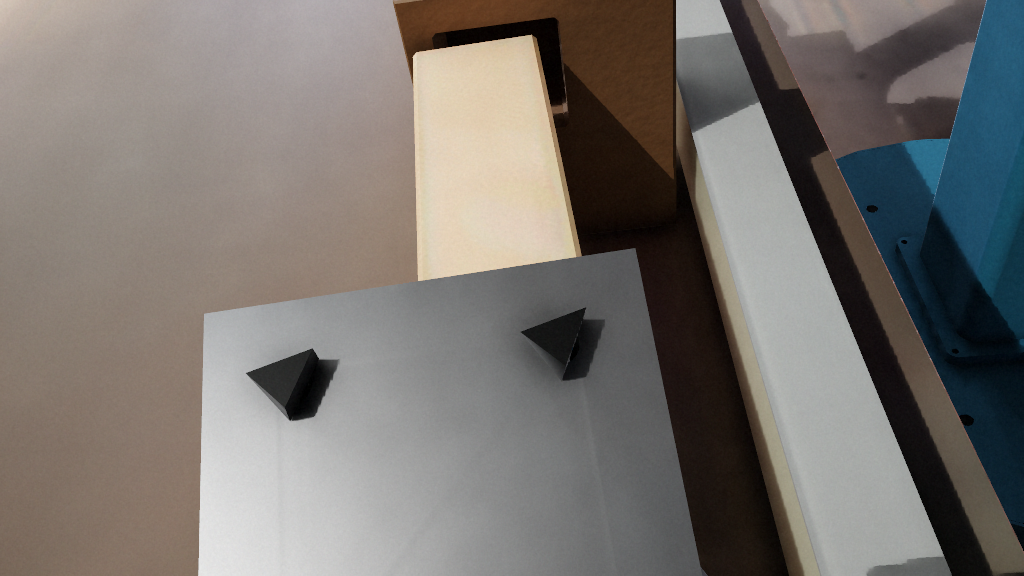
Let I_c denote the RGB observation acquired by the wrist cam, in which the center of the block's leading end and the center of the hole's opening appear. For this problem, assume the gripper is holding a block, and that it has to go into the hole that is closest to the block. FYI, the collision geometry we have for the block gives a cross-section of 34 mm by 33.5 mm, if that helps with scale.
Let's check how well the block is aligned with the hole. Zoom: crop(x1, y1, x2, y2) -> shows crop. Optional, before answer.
crop(370, 0, 720, 350)
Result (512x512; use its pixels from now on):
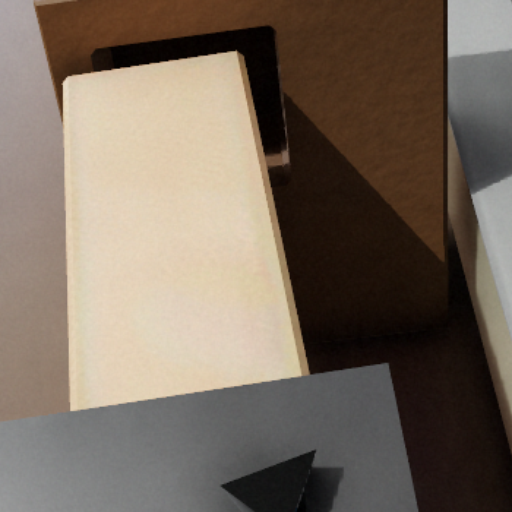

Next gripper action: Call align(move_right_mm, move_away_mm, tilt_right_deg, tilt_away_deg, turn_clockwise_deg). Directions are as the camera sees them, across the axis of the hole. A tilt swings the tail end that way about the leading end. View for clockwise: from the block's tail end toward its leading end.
align(5.9, -2.3, -3, -2, -1)

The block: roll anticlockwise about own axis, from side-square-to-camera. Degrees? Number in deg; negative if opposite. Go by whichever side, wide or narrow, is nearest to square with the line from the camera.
2

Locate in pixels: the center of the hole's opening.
(195, 120)

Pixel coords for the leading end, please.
(164, 139)

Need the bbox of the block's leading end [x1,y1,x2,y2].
[61, 47, 258, 222]

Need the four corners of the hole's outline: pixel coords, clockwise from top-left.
(89, 49), (275, 24), (292, 184), (122, 206)

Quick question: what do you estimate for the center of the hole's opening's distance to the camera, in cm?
25.7 cm

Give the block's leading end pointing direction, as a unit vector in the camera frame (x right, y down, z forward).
[-0.09, -0.72, 0.69]

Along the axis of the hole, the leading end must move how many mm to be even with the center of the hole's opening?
2.8 mm

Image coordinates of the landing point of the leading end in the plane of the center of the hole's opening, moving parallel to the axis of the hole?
(164, 131)

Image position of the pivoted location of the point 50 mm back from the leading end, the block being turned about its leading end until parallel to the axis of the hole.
(166, 303)
